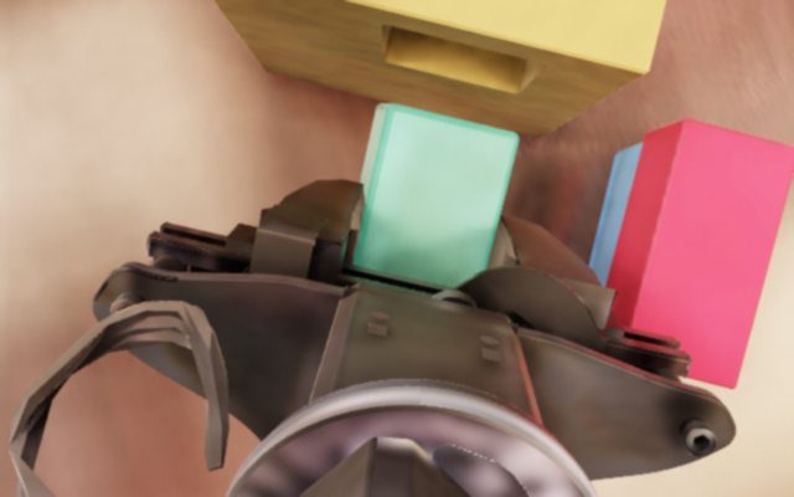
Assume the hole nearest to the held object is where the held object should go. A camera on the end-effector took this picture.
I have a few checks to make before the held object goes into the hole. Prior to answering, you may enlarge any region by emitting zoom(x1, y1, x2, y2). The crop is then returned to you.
zoom(260, 0, 610, 350)
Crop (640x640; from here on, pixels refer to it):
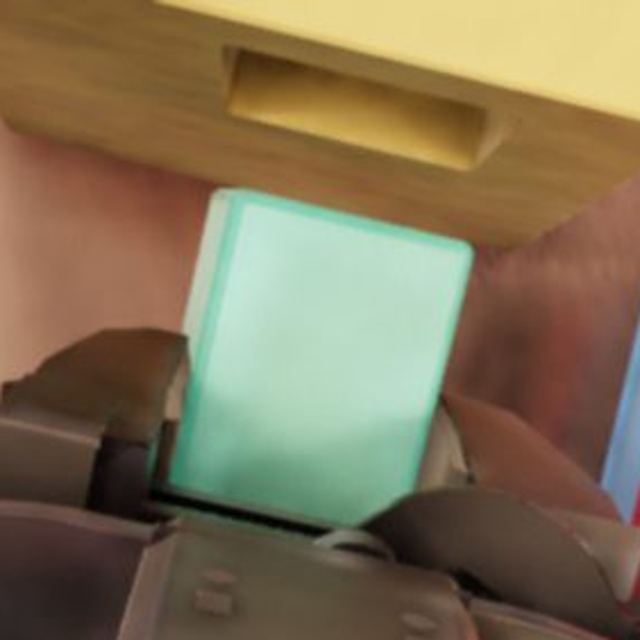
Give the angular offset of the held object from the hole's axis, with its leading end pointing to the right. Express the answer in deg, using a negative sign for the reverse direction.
0
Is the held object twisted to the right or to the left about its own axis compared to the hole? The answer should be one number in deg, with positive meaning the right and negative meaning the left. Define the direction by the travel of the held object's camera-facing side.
8
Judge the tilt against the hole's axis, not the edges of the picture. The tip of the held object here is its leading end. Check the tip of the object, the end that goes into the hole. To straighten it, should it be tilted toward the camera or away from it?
Away from it
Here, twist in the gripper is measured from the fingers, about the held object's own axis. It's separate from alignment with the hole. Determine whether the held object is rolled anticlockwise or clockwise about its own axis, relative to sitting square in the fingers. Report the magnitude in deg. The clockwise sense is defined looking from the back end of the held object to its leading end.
Clockwise, 8°
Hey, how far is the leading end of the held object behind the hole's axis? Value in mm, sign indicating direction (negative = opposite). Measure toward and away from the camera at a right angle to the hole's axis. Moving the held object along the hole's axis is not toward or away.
8.5
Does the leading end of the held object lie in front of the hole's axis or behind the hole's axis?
Behind
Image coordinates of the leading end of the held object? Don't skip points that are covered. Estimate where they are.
(337, 212)
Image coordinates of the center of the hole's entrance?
(359, 114)
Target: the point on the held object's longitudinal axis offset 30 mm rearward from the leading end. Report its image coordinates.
(282, 441)
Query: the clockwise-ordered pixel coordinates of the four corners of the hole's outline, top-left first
(221, 43), (525, 117), (472, 173), (222, 111)
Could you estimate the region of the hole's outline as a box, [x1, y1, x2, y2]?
[221, 43, 525, 173]
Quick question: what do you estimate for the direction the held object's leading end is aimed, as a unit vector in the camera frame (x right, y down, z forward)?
[0.23, -0.96, -0.17]
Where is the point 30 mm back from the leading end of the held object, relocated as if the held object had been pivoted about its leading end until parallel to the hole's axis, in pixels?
(281, 444)
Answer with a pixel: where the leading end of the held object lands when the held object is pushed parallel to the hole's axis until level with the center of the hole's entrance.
(356, 131)
